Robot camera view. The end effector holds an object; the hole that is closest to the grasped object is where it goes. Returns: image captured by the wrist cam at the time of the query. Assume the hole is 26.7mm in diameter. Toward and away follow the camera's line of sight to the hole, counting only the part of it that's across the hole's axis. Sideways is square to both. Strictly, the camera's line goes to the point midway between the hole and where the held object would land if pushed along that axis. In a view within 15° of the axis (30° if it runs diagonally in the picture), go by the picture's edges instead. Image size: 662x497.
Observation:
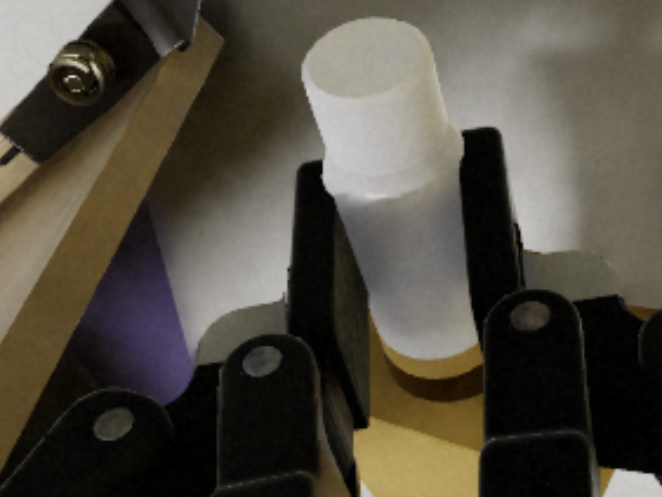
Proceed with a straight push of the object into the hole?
Not yet. Swing the object's rear end 7° to the left, pivoting on its leading end. Then push it straight in.
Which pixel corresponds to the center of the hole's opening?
[456, 335]
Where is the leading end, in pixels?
[444, 333]
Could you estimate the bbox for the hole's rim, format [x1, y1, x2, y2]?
[384, 273, 531, 402]
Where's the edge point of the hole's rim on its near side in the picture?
[486, 391]
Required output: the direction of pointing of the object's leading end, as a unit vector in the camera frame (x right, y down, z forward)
[0.12, 0.58, 0.80]
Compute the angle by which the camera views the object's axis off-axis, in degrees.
37°
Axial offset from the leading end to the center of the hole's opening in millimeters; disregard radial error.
1.7 mm
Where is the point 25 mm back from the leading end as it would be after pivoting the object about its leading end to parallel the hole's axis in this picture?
[397, 246]
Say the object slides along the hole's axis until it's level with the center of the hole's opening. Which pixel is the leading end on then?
[447, 338]
